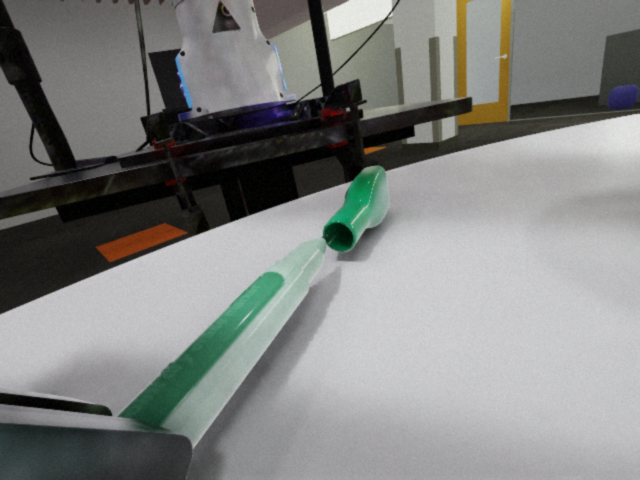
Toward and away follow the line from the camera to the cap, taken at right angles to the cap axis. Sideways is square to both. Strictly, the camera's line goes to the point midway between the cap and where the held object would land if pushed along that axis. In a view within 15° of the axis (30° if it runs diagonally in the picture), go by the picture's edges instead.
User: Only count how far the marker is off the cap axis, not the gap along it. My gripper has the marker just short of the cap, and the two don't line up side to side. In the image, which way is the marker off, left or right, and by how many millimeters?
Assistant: Left, 3 mm

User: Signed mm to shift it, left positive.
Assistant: -3 mm
